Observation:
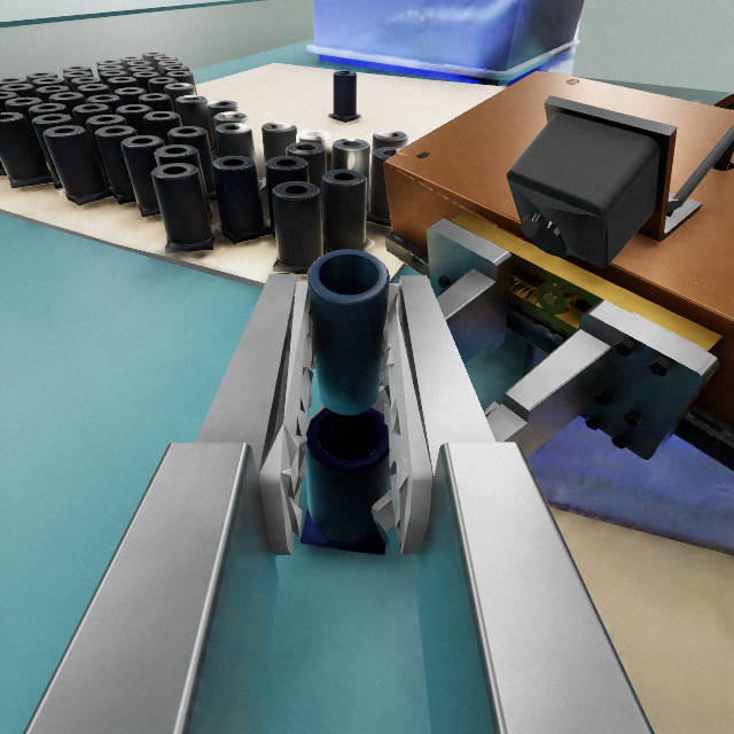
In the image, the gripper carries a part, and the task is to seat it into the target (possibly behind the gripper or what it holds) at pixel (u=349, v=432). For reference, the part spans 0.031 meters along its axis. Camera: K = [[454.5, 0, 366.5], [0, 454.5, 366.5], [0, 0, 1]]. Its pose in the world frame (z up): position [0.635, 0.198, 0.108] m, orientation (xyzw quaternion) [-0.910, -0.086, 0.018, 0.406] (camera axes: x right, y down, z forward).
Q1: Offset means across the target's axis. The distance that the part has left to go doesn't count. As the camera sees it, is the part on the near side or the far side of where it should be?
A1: the far side
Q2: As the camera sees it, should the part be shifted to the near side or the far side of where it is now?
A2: the near side
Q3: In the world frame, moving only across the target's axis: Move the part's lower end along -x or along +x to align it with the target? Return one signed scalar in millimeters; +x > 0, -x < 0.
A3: 1.1
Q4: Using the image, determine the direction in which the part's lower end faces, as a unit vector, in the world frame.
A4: [-0.03, 0.18, -0.98]
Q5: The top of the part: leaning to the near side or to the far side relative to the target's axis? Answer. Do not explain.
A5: near side
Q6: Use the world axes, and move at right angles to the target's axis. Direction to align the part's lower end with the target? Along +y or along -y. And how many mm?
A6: -y, 3.9 mm
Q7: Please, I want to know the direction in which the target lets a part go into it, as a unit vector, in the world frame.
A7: [0.00, 0.00, -1.00]
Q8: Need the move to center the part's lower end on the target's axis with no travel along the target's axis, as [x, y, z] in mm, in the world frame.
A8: [1.1, -3.9, 0.0]
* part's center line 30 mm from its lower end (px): (348, 278)
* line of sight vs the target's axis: 40°
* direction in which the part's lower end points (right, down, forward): [-0.03, 0.61, 0.79]
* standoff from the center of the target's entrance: 8.5 mm
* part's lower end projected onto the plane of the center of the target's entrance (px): (348, 417)
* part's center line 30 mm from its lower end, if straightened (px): (350, 258)
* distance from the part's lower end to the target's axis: 4.1 mm
